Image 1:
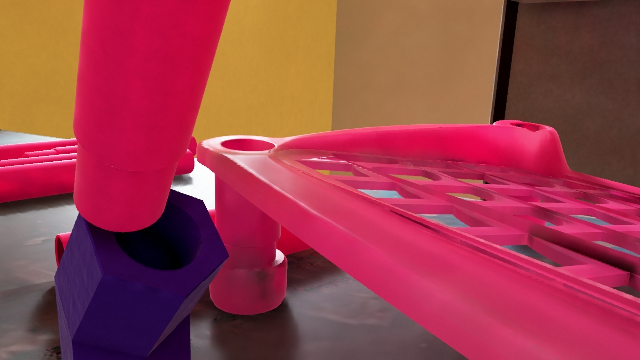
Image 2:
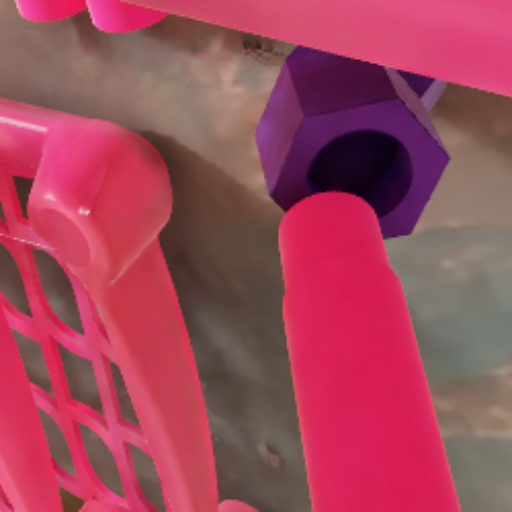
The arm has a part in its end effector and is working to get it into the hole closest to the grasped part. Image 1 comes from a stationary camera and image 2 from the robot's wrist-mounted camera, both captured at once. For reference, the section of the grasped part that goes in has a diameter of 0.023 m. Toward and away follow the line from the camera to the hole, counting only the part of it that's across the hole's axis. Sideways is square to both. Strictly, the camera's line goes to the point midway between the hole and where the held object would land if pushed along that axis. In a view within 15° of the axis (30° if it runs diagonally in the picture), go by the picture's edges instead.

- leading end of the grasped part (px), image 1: [120, 199]
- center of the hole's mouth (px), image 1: [159, 232]
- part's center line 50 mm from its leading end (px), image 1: [151, 38]
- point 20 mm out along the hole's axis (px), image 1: [185, 184]
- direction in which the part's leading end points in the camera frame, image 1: [-0.37, 0.68, 0.64]
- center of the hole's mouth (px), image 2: [359, 178]
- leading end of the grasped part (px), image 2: [327, 229]
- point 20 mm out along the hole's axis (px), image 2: [376, 222]
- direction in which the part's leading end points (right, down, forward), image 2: [0.00, -0.70, 0.71]
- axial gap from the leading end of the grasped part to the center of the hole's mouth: 0.40 cm
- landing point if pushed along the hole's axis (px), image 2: [324, 220]
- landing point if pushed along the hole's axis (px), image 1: [116, 209]

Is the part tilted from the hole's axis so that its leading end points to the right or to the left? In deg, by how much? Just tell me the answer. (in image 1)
right, 8.1 deg

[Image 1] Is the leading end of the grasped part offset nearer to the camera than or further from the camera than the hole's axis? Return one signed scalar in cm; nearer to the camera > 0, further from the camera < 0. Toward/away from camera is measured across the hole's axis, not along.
-0.17

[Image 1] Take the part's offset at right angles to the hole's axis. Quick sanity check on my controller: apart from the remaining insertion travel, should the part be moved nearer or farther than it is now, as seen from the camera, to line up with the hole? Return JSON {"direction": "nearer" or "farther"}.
{"direction": "nearer"}

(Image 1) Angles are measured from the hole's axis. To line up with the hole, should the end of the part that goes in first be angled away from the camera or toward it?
toward

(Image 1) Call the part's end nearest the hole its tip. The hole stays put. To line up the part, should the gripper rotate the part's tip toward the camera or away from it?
Rotate the tip 3.2° toward the camera.

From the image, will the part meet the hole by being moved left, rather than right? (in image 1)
No
